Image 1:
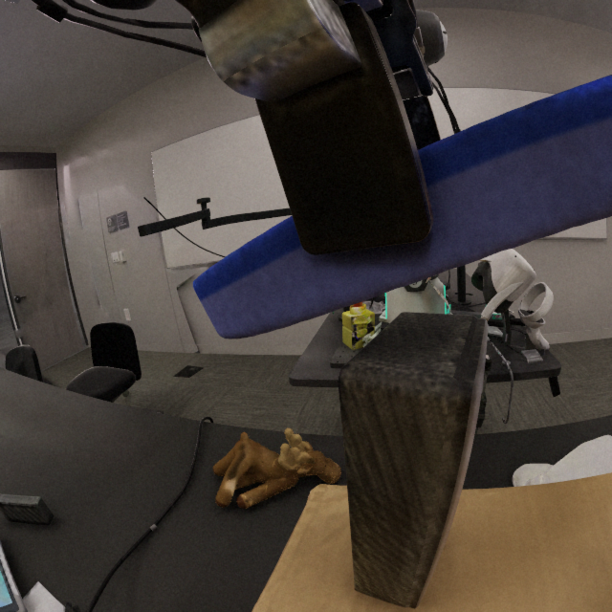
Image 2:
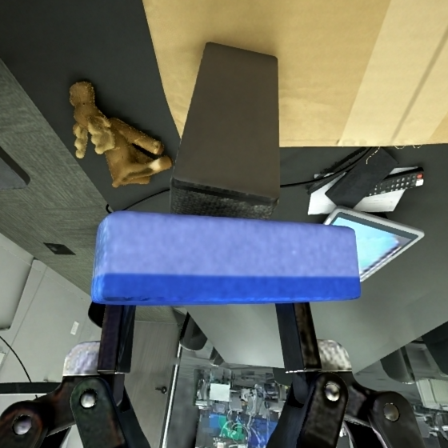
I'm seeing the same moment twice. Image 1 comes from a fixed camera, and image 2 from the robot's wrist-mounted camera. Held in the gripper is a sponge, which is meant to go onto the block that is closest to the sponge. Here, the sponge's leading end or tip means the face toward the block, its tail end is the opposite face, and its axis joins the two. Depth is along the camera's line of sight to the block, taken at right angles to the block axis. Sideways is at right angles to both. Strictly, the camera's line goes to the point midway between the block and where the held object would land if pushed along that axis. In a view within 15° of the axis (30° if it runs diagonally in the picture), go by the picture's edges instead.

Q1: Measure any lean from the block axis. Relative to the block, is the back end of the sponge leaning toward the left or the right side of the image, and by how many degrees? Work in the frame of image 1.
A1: Toward the left side, 18.9 degrees
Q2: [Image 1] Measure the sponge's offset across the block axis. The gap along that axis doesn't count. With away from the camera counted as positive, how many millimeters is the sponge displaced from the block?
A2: 2.1 mm
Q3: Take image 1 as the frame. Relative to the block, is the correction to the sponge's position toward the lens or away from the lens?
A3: Toward the lens
